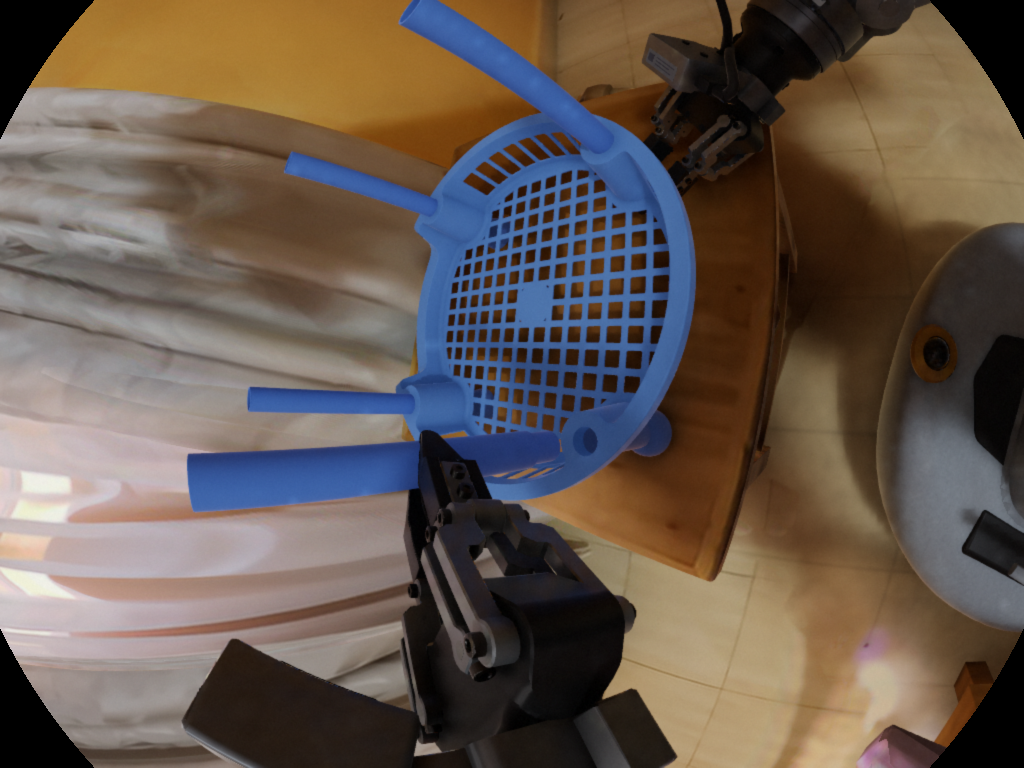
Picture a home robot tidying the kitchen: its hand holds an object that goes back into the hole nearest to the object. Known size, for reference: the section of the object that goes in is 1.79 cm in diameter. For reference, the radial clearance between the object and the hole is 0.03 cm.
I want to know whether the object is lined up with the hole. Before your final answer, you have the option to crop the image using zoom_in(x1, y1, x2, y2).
zoom_in(440, 330, 630, 520)
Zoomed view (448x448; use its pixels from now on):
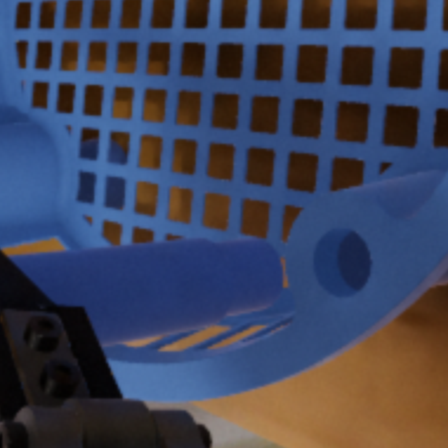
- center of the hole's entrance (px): [341, 262]
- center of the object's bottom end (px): [259, 273]
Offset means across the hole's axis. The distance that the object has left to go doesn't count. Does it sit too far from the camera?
Yes.
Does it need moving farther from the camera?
No.
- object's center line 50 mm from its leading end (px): [99, 297]
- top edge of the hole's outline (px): [337, 228]
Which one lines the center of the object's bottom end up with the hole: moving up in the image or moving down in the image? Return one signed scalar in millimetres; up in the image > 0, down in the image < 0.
0.2
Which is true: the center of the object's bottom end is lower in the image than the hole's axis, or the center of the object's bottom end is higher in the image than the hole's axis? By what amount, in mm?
lower, 0.2 mm
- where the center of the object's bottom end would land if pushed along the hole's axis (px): [326, 265]
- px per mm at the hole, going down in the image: 3.7
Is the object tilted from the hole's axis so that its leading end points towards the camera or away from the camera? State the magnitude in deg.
towards, 4°
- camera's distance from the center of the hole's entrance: 25.1 cm
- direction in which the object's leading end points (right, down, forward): [0.74, 0.01, 0.67]
